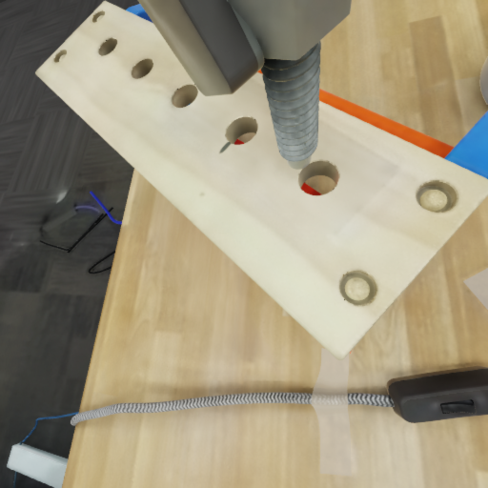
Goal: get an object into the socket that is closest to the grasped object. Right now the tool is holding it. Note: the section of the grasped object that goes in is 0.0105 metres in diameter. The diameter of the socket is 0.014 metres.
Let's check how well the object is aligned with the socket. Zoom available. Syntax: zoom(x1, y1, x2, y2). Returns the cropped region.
zoom(200, 60, 390, 250)
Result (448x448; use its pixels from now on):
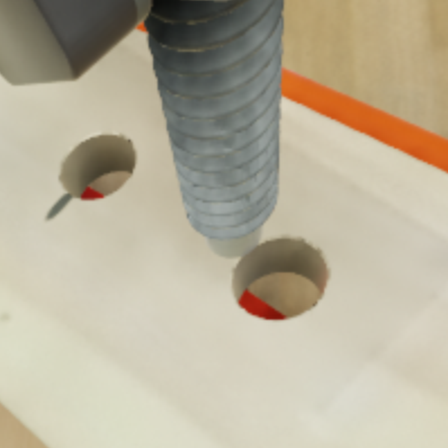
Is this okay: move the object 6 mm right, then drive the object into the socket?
No. Tilt the object's rear end 3° to the far side, pivoting on its bottom. Then make that move, and push it straight in.
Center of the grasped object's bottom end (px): (233, 235)
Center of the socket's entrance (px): (278, 277)
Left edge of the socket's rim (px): (231, 283)
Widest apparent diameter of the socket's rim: 98 px
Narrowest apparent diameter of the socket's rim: 80 px
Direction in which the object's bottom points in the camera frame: [0.26, 0.23, 0.94]
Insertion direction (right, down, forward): [0.28, 0.29, 0.92]
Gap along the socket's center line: 14 mm
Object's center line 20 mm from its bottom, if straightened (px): (217, 117)
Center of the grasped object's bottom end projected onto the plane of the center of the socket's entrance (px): (240, 288)
